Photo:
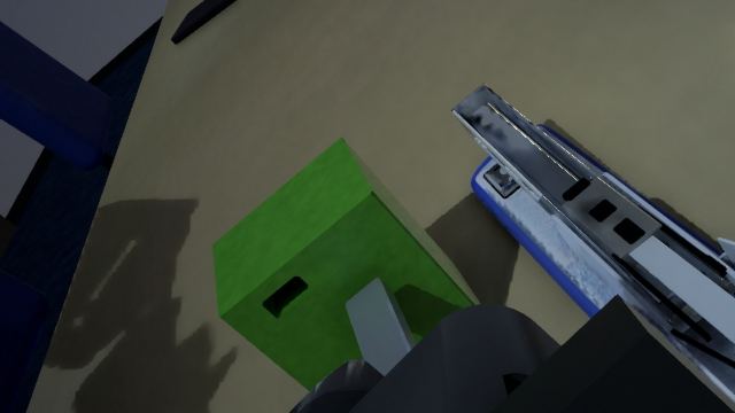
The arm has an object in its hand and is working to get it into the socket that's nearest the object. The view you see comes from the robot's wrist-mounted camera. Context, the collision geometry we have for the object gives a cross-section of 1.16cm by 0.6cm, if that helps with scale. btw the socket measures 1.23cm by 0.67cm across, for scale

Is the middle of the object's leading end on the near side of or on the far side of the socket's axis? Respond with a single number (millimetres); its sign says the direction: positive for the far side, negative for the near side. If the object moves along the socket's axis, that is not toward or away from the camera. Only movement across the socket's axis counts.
5.0

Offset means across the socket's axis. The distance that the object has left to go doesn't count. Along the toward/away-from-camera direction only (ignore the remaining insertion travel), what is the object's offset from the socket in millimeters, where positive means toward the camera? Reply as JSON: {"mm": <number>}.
{"mm": -5.0}

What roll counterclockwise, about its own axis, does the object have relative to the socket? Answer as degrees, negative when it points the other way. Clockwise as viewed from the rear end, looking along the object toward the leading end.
1

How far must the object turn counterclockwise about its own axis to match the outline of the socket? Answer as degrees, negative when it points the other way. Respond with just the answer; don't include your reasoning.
-1
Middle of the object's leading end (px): (367, 297)
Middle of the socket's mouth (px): (287, 296)
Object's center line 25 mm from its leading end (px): (391, 356)
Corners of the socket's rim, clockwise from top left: (260, 304), (296, 274), (313, 289), (277, 319)
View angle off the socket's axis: 33°
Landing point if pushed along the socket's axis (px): (363, 287)
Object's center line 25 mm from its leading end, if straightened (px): (393, 355)
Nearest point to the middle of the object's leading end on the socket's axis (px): (289, 306)
